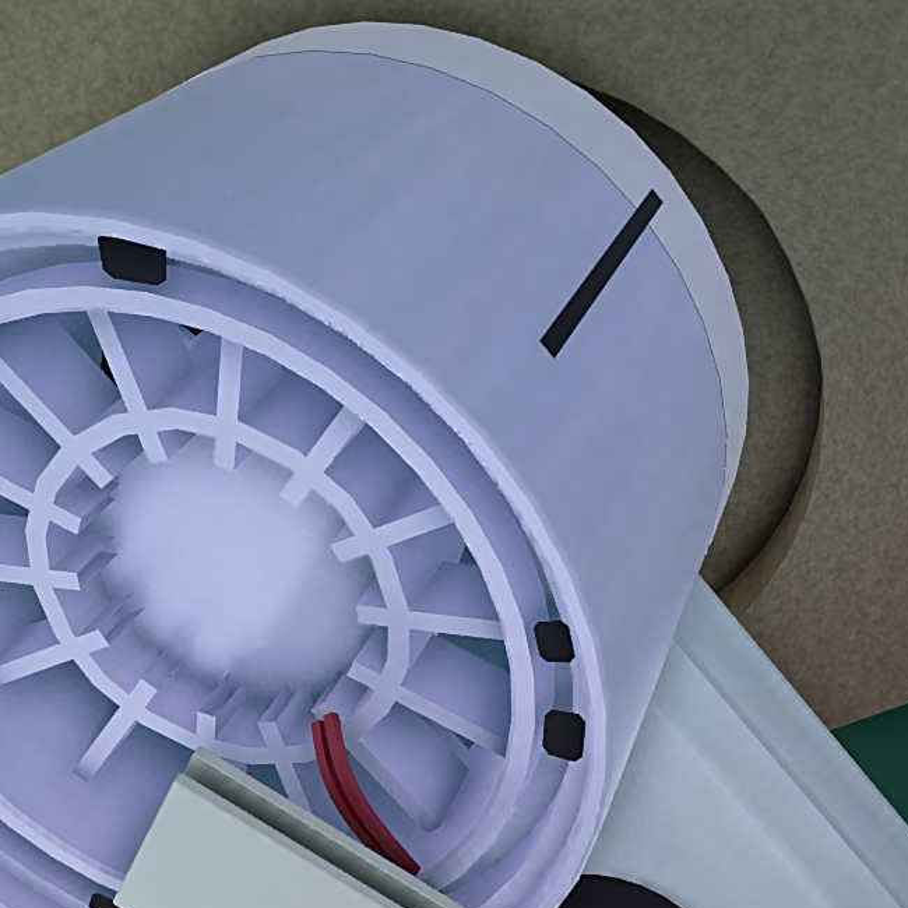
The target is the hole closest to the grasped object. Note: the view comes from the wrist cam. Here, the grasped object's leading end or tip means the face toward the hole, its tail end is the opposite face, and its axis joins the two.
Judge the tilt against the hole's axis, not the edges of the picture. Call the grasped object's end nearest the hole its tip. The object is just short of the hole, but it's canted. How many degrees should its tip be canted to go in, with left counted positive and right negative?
+7°
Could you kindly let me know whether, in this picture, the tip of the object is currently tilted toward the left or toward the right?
The tip is tilted toward the right.
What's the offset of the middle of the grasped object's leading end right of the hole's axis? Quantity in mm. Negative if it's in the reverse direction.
-4.1
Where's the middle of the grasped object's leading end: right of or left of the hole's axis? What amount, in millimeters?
left, 4.1 mm
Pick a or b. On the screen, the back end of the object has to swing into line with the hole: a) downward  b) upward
b
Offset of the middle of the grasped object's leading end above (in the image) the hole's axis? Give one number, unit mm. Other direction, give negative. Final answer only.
8.4
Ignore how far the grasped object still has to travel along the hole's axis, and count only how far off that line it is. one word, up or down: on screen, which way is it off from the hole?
up
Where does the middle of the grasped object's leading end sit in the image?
(425, 358)
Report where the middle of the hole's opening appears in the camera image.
(490, 412)
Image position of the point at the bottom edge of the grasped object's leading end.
(453, 633)
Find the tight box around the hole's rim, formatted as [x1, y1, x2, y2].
[173, 68, 823, 708]
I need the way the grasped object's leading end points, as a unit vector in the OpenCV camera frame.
[0.24, -0.48, 0.84]
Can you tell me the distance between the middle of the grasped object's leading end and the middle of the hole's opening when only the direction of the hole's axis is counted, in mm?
11.2 mm
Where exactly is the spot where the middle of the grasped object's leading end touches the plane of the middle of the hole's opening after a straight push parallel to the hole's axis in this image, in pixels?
(449, 332)
